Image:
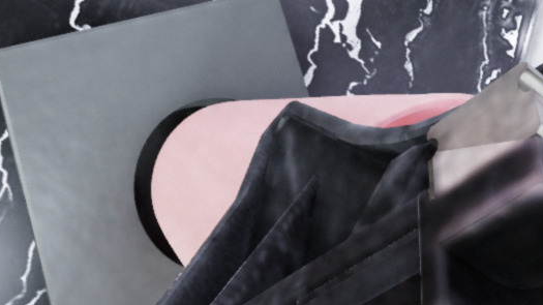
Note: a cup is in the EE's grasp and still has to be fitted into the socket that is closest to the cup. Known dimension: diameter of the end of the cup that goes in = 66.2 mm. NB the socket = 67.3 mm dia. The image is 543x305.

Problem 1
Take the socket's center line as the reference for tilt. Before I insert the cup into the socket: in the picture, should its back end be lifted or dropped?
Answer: Lifted
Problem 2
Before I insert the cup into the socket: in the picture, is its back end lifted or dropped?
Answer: Dropped
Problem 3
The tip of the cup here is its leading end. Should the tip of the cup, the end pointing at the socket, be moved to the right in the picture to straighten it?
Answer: Yes
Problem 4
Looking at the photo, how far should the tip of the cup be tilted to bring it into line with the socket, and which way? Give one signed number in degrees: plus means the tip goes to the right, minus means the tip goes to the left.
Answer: 7°
